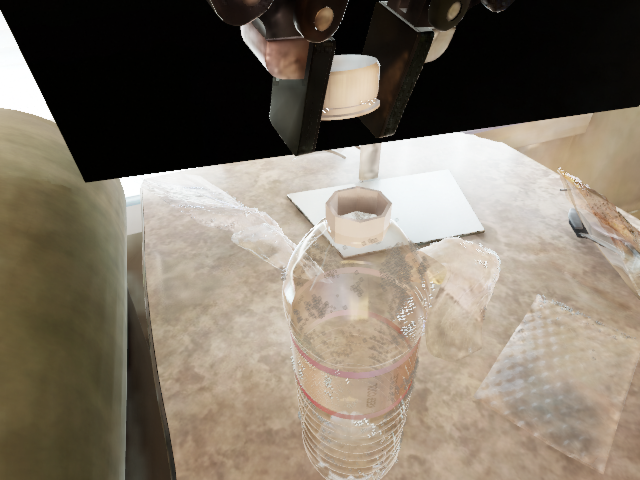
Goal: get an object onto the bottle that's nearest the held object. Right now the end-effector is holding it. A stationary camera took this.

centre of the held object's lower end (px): [335, 106]
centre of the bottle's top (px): [358, 203]
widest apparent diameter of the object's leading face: 88 px
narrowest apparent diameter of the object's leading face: 25 px
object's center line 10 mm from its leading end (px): [334, 76]
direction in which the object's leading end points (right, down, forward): [0.07, 0.82, 0.57]
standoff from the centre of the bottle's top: 32.5 mm
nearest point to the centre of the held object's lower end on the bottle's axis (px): [363, 118]
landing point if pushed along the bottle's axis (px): [335, 188]
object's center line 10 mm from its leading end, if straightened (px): [335, 76]

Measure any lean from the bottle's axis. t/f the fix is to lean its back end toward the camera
true

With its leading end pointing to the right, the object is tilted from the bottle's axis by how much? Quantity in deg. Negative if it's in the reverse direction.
3

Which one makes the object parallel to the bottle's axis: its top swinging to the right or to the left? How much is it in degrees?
3° right

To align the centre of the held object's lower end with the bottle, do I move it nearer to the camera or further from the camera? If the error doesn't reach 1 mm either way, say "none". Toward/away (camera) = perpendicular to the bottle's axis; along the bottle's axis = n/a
nearer

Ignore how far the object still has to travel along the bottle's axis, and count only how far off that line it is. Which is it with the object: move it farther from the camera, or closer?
Move it closer to the camera, 10.1 mm.

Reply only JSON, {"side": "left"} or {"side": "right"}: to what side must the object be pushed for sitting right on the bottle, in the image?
{"side": "right"}

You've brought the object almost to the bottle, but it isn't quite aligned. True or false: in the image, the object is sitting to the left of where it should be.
True
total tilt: 5°
